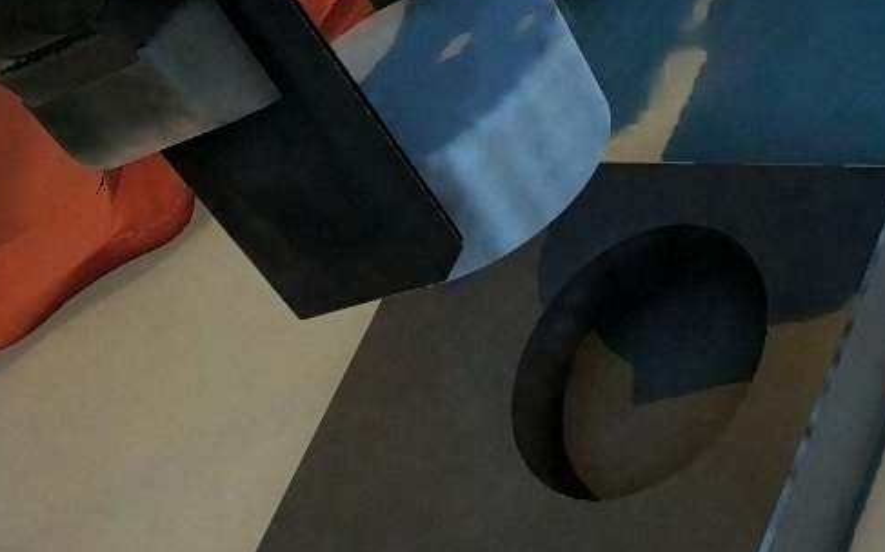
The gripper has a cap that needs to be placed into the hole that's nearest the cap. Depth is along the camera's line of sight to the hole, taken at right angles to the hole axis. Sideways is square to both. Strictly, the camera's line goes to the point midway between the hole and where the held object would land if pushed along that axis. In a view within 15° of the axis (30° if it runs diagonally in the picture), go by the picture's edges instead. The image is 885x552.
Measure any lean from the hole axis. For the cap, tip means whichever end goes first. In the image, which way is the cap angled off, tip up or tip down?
Tip down
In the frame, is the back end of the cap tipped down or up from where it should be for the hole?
up
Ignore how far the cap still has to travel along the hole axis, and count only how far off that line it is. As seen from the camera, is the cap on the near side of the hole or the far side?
far
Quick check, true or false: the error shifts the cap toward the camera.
False
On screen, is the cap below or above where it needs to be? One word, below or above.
above
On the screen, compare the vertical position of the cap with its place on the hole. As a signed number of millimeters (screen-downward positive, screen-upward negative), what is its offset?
-4.2 mm
